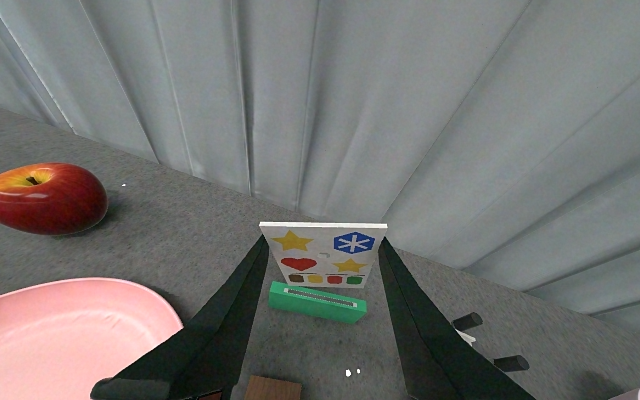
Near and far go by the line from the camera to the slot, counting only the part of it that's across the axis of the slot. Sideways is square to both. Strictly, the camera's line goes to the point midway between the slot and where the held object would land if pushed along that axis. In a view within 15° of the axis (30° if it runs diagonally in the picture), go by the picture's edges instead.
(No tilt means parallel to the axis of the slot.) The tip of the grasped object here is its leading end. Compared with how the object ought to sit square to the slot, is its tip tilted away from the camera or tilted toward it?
Away from the camera
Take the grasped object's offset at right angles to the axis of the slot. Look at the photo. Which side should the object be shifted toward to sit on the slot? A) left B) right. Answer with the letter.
B
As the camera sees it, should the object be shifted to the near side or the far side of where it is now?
the far side
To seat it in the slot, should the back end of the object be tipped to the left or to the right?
right
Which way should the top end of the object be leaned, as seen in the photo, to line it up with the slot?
Right
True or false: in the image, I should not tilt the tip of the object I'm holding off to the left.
False
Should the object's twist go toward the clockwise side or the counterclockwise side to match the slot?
clockwise
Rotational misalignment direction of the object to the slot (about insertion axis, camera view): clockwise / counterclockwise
counterclockwise
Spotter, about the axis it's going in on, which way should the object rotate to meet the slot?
Clockwise
